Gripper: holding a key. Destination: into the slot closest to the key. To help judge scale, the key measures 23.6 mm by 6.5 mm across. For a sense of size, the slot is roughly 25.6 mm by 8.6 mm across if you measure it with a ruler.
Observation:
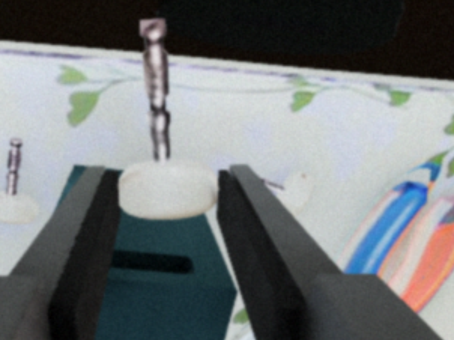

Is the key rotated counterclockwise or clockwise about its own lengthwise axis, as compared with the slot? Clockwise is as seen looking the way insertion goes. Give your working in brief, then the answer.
Across its leading end, its midline runs from x=134, y=217 to x=205, y=213
Matched to the slot, that would run from x=134, y=218 to x=205, y=211
So it's rolled about 5° clockwise
Final answer: Clockwise
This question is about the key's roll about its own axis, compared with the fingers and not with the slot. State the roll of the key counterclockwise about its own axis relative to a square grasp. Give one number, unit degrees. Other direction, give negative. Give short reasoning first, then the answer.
Across its leading end, its midline runs from x=134, y=217 to x=205, y=213
Square in the fingers, that would run from x=134, y=217 to x=205, y=212
So it's rolled about 0°
Final answer: 0
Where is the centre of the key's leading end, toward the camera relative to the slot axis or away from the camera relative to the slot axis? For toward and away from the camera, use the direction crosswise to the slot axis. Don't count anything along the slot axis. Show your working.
Leading end at x=169, y=215, slot at x=148, y=261
Gap along the axis ≈ 18.9 mm
Pushed straight in, it lands at x=158, y=280
Its miss has a component of 16.6 px toward the camera
Scale that way ≈ 2.24 px/mm
Offset = 16.6 / 2.24 = 7.4 mm
Final answer: Toward
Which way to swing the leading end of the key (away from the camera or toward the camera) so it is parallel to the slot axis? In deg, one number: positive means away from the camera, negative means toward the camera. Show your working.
If it were straight, the key would be seen about 64° from end-on
It's seen about 62° from end-on
Its rear end leans 64 - 62 = 2° toward the camera, so its leading end points away from the camera
Final answer: -2
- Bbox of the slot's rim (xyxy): [100, 248, 195, 275]
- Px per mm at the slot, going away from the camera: 2.1
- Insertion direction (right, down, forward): [-0.15, 0.93, 0.32]
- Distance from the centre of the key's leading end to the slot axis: 8.2 mm
